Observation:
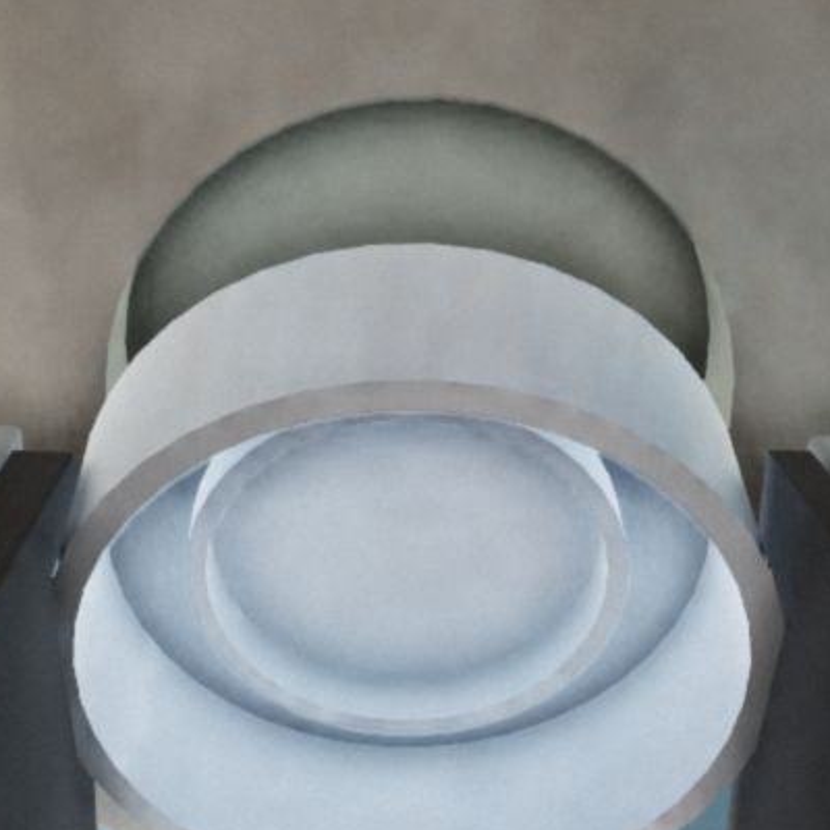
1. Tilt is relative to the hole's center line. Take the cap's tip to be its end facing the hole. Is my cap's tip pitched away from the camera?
No.

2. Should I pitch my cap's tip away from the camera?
Yes.

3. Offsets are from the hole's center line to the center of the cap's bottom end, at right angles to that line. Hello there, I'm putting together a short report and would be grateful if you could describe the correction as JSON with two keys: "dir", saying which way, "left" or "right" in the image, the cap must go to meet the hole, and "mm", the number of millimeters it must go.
{"dir": "right", "mm": 1}

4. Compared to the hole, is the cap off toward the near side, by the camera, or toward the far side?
Toward the far side, 2 mm.
